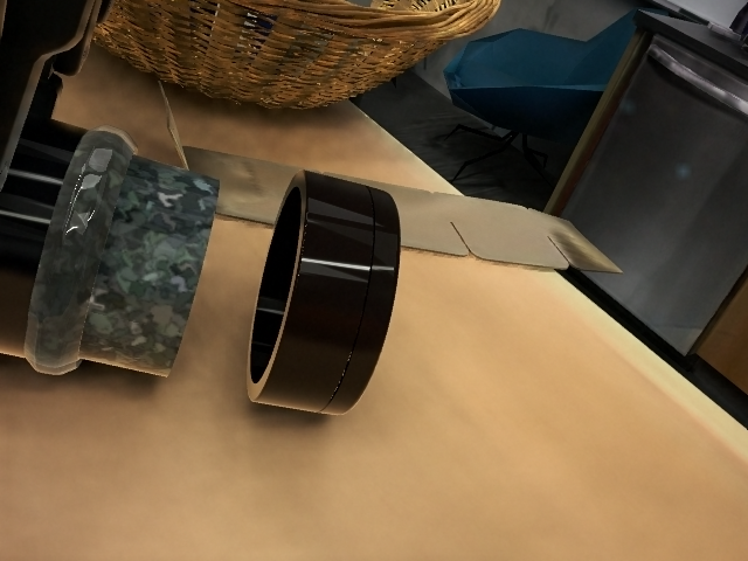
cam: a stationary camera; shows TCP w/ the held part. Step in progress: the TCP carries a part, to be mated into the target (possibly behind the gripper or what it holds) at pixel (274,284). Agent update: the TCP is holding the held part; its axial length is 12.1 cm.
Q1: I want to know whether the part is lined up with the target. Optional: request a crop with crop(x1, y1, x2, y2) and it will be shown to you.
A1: crop(0, 110, 420, 530)
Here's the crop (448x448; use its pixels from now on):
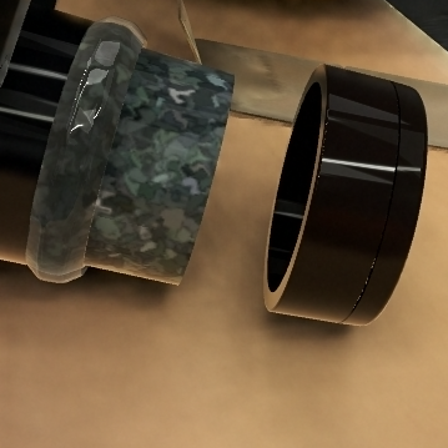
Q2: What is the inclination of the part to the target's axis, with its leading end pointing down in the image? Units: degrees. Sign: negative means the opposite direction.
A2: 2.6
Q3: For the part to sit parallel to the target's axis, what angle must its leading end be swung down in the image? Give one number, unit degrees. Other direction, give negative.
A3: -2.6
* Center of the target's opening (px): [292, 186]
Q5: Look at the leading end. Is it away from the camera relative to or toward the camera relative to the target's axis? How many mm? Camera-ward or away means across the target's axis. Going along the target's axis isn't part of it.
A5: Toward, 2.0 mm
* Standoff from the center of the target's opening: 16.9 mm
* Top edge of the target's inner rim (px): [314, 81]
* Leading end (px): [205, 178]
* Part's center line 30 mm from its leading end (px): [40, 137]
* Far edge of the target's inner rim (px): [278, 183]
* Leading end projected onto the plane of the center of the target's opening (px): [292, 196]
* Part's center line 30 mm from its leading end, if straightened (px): [39, 144]
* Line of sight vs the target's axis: 81.7 degrees
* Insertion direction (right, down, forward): [0.94, 0.21, 0.26]
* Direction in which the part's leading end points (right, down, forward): [0.93, 0.25, 0.28]
